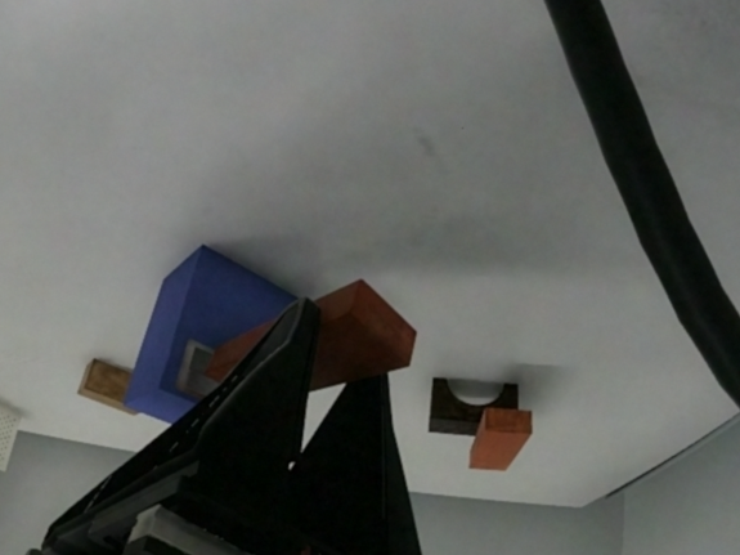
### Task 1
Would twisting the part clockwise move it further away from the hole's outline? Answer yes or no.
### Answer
Yes
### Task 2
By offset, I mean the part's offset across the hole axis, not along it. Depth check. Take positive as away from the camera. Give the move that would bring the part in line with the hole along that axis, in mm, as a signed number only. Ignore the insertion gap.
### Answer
-4
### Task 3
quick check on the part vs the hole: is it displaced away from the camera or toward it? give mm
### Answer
away from the camera, 4 mm
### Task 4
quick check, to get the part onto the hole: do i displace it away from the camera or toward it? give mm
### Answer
toward the camera, 4 mm
